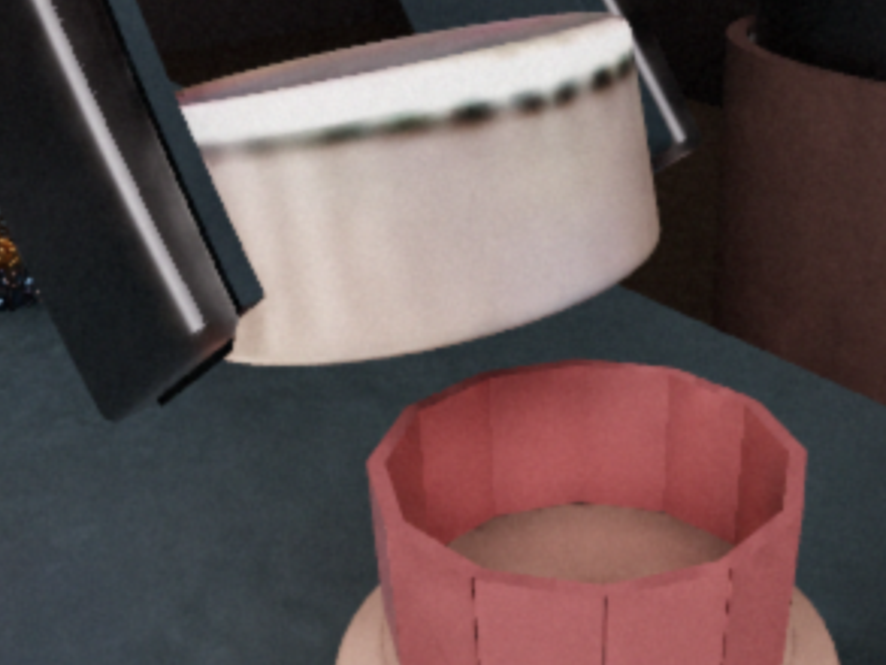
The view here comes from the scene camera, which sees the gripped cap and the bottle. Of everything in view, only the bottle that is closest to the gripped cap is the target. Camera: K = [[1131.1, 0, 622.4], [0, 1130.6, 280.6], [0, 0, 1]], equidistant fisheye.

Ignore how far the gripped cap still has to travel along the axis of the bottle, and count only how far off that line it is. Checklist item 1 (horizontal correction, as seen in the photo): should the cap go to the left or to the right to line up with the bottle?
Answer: Right
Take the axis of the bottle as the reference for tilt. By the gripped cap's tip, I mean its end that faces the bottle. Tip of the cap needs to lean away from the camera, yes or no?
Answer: Yes
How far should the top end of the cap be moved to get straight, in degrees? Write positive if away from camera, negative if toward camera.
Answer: -6.8°
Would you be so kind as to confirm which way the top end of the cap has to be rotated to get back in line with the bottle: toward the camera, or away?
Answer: Toward
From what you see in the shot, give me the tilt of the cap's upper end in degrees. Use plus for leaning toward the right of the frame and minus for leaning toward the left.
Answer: -9.1°
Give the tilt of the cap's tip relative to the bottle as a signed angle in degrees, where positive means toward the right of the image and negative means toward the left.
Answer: +9.1°
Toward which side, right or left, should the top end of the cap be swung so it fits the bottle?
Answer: right
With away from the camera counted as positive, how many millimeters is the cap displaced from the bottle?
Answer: 11.2 mm
